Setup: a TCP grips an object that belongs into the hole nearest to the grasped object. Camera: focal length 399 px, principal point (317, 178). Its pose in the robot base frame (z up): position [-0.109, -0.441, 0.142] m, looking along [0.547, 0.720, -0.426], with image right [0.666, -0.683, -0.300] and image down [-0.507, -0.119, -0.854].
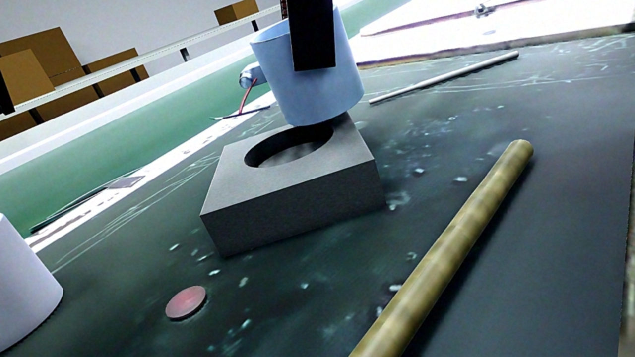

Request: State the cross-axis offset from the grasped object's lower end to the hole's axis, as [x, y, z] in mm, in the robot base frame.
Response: [-35.2, 4.8, 0.0]
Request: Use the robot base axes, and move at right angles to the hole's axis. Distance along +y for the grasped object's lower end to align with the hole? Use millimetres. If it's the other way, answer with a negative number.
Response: +4.8
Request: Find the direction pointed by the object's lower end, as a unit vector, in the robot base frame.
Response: [0.10, 0.01, -0.99]
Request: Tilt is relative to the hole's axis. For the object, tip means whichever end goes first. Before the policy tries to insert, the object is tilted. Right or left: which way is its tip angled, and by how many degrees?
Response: Right, 4.1 degrees
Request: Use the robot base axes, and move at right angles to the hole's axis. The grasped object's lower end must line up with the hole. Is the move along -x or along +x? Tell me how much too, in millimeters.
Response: 35.2 mm -x
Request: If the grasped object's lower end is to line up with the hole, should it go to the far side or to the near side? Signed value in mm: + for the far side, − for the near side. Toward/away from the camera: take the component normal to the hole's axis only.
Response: -18.1
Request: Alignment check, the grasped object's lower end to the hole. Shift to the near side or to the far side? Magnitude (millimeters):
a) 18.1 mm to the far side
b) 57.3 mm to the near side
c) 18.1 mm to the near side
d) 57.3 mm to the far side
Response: c
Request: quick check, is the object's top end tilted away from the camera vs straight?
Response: no
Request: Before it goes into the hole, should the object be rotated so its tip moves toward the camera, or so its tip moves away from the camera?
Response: It should be rotated so its tip moves toward the camera.
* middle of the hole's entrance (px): (288, 144)
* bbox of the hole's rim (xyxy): [243, 123, 333, 167]
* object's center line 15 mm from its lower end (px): (316, 84)
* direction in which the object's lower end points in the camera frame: [0.36, 0.80, 0.49]
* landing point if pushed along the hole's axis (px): (329, 120)
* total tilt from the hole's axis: 5.8 degrees
